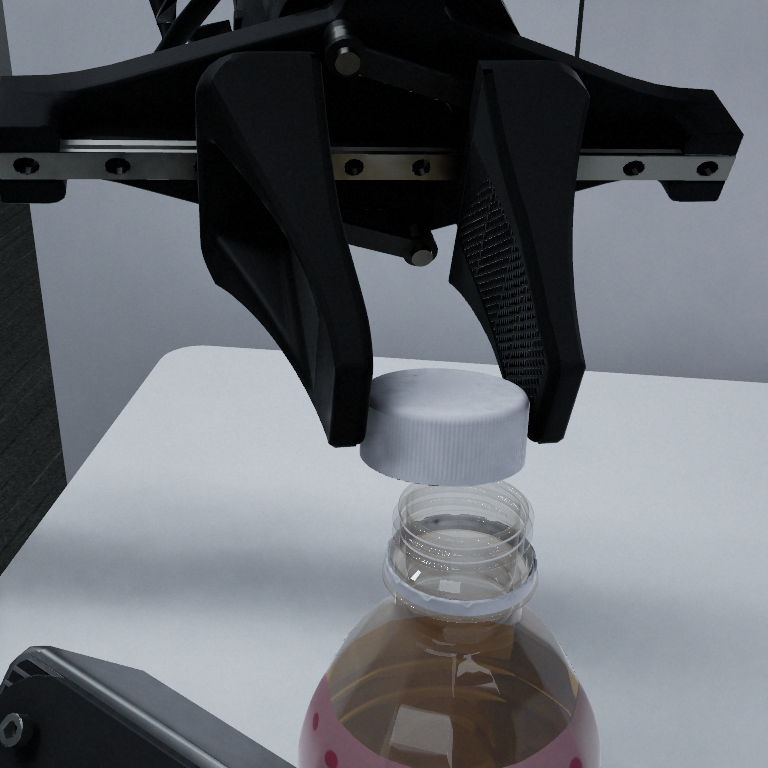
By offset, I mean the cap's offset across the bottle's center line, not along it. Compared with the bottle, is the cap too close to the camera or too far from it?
Too close
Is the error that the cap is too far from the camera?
No
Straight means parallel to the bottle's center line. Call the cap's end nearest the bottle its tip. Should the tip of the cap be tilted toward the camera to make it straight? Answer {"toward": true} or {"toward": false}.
{"toward": false}
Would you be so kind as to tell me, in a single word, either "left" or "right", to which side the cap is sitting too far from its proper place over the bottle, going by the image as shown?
left
